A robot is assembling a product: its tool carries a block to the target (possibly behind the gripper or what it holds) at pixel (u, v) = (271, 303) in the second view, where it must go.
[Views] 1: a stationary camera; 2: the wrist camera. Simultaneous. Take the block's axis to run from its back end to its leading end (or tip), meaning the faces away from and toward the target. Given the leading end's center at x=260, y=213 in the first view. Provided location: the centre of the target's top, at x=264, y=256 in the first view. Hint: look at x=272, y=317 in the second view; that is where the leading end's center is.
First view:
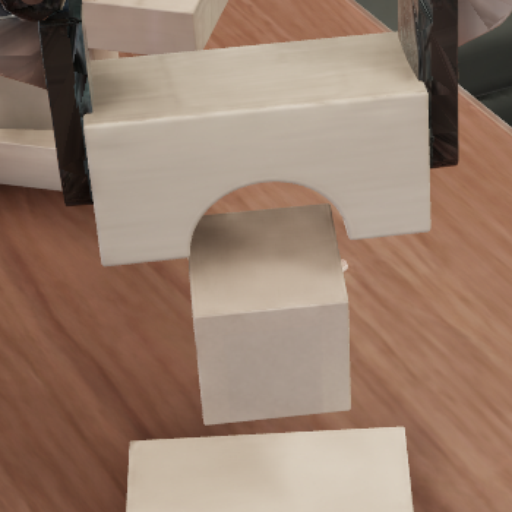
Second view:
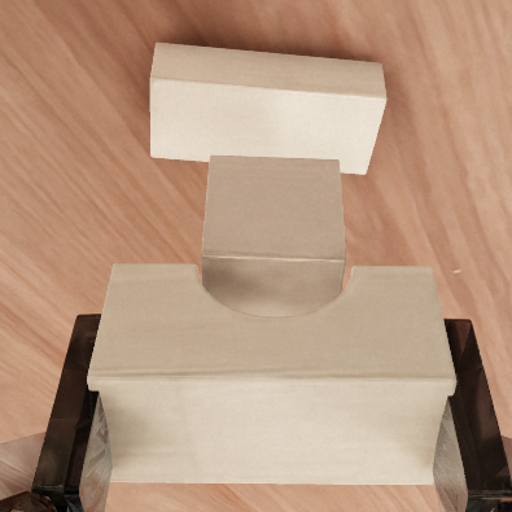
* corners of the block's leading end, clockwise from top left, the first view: x=98, y=195, x=405, y=163, x=432, y=232, x=101, y=268
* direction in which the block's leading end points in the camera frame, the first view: [0.04, 0.86, 0.50]
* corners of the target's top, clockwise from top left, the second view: x=199, y=257, x=348, y=261, x=334, y=344, x=203, y=340
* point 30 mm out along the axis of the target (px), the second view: x=269, y=435
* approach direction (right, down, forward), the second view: [0.00, -0.74, 0.67]
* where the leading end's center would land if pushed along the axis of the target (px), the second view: x=272, y=290
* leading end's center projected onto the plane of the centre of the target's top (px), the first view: x=262, y=240

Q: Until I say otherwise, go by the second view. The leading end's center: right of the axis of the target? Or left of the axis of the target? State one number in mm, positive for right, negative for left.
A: 0

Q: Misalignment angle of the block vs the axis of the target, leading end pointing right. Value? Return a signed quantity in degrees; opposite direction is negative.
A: -0.2

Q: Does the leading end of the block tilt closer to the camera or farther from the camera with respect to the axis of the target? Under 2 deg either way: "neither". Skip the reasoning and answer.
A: farther

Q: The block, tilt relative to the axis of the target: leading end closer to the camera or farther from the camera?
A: farther

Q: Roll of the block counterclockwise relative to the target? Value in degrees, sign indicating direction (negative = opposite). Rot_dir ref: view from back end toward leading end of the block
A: 1.5

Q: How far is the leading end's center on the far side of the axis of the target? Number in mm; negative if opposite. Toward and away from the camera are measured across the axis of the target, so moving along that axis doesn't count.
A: -5

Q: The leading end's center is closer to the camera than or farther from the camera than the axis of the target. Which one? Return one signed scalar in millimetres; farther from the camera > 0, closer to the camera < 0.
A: -5

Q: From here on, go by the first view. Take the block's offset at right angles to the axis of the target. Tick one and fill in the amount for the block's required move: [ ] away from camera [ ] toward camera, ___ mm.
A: Toward camera, 5 mm

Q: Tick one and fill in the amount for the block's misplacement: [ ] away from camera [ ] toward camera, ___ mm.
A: Away from camera, 5 mm
